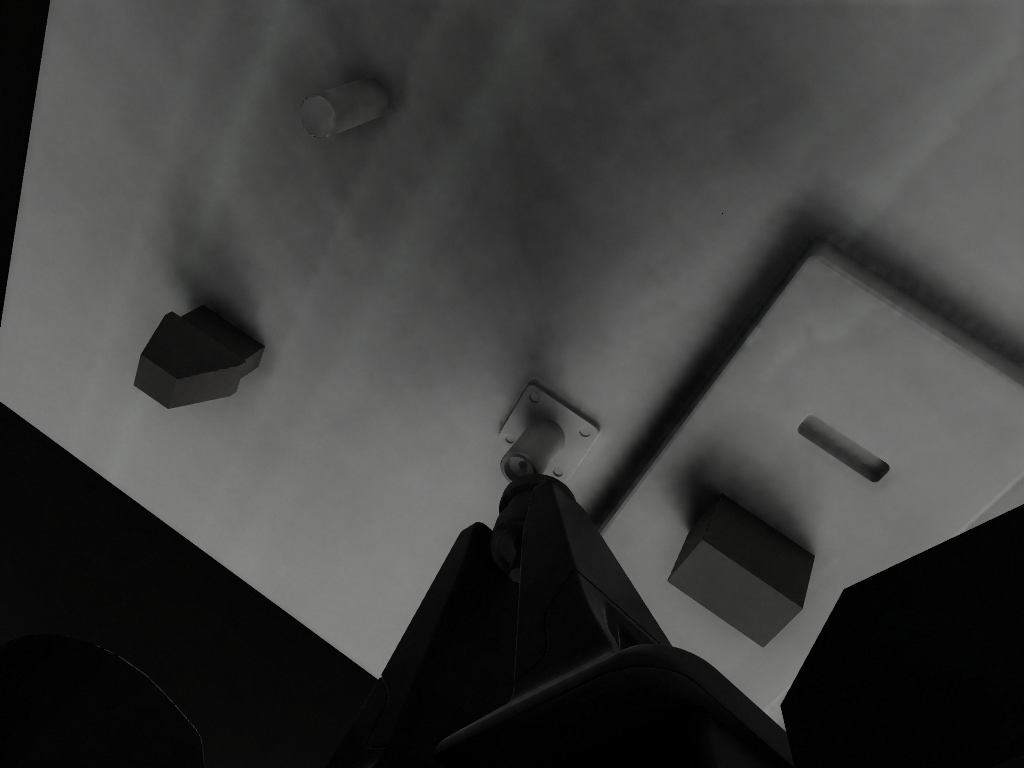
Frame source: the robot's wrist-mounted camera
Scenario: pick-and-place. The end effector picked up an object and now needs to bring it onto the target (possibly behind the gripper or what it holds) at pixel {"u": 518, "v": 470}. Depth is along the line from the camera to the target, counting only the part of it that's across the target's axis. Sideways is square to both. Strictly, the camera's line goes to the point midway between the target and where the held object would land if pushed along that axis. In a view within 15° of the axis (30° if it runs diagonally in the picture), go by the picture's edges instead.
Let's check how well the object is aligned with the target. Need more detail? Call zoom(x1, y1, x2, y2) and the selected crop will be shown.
zoom(400, 400, 640, 640)
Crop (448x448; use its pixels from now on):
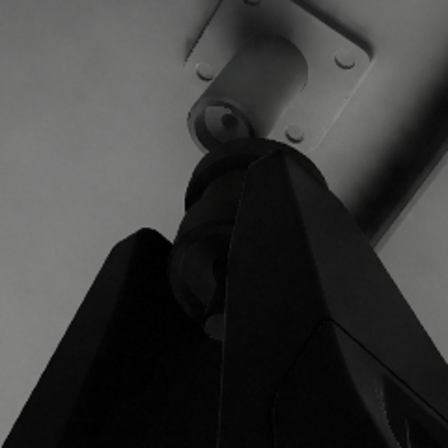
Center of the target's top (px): (221, 132)
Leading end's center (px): (260, 196)
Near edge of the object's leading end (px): (296, 146)
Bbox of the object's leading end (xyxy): [190, 134, 332, 257]
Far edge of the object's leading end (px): (225, 245)
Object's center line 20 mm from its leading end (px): (225, 313)
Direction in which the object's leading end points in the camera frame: [0.19, -0.43, 0.88]
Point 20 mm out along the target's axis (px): (141, 235)
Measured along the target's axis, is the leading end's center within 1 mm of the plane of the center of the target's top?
No
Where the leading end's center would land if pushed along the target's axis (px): (279, 169)
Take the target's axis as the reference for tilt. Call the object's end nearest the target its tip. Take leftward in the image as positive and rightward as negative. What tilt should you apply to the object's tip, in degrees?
-10°
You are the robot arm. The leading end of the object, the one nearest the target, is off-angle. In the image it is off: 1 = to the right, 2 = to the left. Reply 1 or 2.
2
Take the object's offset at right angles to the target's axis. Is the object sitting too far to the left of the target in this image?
No
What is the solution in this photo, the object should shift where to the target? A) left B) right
A
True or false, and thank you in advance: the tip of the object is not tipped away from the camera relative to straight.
False
